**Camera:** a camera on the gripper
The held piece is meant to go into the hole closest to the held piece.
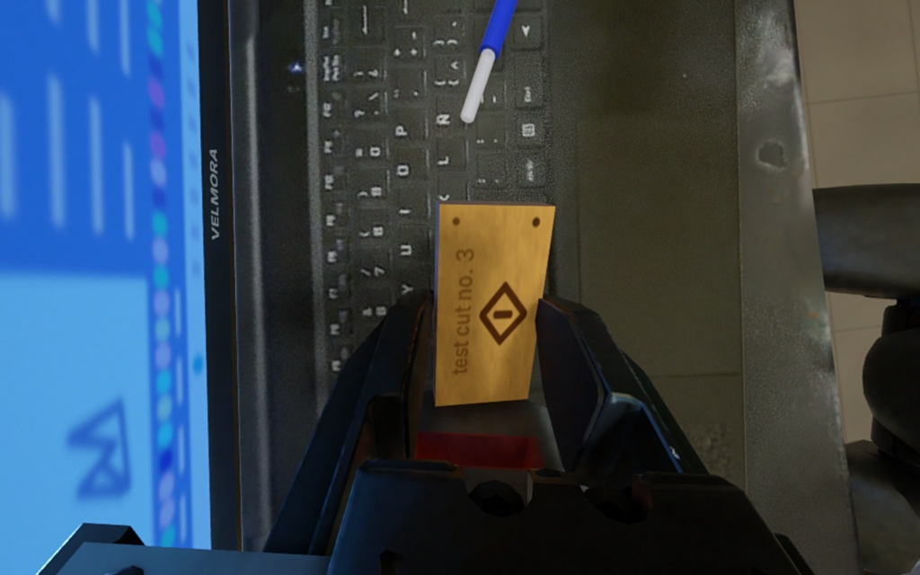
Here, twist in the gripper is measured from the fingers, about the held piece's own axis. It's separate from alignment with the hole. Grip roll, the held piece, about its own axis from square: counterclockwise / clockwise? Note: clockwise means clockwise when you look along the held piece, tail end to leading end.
counterclockwise
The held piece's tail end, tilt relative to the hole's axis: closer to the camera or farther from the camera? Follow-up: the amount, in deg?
1° closer
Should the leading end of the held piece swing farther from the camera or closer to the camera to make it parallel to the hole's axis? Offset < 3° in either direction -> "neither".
neither
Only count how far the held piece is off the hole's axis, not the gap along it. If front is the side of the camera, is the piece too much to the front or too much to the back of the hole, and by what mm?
Too much to the back, 22.0 mm.
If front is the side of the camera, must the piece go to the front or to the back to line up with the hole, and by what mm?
To the front, 22.0 mm.
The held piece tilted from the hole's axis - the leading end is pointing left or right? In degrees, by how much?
1° right
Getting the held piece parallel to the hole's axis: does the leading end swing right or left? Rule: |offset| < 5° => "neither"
neither
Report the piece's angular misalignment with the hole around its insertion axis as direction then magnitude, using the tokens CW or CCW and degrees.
CCW 11
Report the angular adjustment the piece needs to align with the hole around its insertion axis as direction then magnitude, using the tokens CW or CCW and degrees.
CW 11
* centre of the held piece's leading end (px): (479, 394)
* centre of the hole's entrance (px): (473, 449)
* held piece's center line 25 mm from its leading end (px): (484, 334)
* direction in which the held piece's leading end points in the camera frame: [-0.04, 0.93, 0.37]
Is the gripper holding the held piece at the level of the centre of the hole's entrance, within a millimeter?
no
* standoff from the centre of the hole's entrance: 3.3 mm
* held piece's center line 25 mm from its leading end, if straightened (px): (485, 333)
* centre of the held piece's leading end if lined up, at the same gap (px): (474, 441)
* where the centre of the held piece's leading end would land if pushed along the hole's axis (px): (479, 401)
